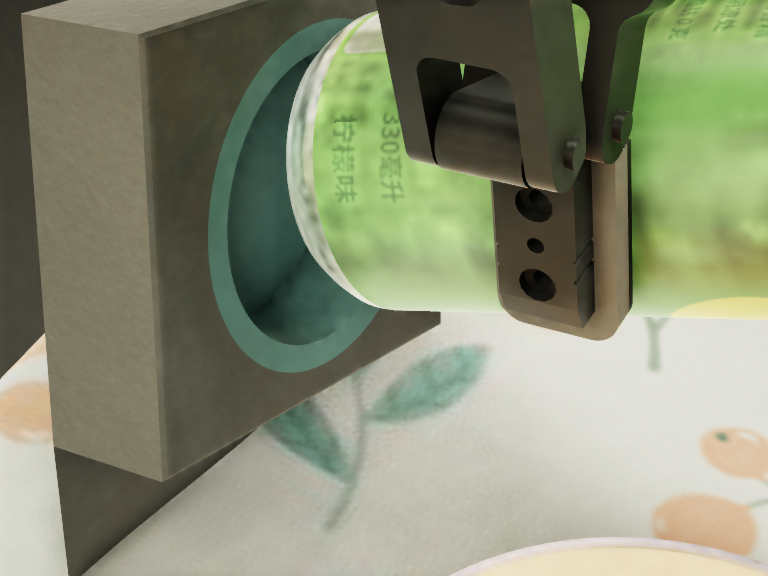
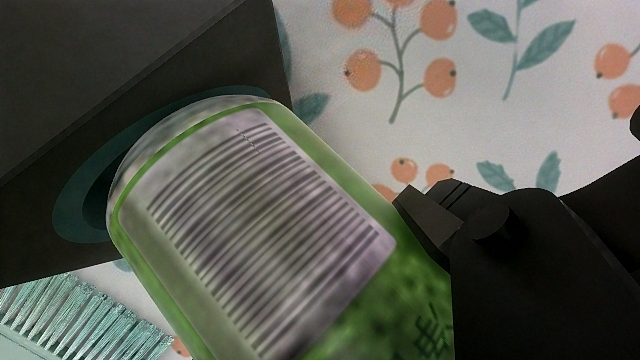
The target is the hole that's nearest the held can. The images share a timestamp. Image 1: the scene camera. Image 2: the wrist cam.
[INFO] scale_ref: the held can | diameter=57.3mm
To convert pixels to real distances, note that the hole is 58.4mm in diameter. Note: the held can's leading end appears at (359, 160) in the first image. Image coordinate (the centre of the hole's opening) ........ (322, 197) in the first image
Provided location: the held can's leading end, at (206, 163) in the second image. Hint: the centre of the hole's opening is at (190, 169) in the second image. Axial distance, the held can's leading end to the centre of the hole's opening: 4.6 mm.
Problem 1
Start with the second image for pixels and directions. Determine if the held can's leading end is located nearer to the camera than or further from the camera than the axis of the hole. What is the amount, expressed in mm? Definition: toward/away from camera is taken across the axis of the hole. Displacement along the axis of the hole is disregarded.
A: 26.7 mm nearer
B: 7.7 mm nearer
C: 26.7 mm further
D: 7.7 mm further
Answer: B

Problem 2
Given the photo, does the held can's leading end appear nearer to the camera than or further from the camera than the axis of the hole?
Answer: Nearer

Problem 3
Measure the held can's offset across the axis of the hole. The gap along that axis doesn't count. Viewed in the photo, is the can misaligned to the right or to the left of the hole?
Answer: Right

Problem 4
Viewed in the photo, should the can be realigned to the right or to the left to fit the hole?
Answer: Left

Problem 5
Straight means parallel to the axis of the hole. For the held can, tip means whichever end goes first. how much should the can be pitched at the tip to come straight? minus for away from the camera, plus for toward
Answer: +10.6°
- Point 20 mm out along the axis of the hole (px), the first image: (408, 216)
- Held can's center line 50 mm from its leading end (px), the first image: (589, 155)
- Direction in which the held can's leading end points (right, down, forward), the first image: [-0.83, -0.02, 0.56]
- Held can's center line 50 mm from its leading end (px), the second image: (322, 295)
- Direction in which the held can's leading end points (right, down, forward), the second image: [-0.69, -0.68, 0.24]
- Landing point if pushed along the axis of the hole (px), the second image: (196, 152)
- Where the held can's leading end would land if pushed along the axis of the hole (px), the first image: (340, 157)

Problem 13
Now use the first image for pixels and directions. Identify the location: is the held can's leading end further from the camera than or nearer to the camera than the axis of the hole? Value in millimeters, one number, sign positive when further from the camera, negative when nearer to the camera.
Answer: +3.0
